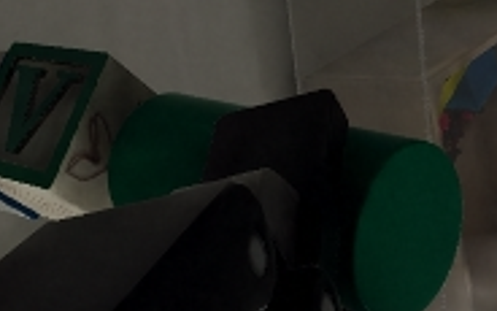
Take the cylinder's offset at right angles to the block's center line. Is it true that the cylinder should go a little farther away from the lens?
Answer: No
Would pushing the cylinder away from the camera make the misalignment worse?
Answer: Yes
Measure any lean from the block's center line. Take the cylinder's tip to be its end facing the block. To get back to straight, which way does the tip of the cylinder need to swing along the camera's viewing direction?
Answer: Toward the camera
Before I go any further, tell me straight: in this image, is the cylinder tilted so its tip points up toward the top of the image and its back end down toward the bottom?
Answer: Yes
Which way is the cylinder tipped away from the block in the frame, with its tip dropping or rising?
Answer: rising
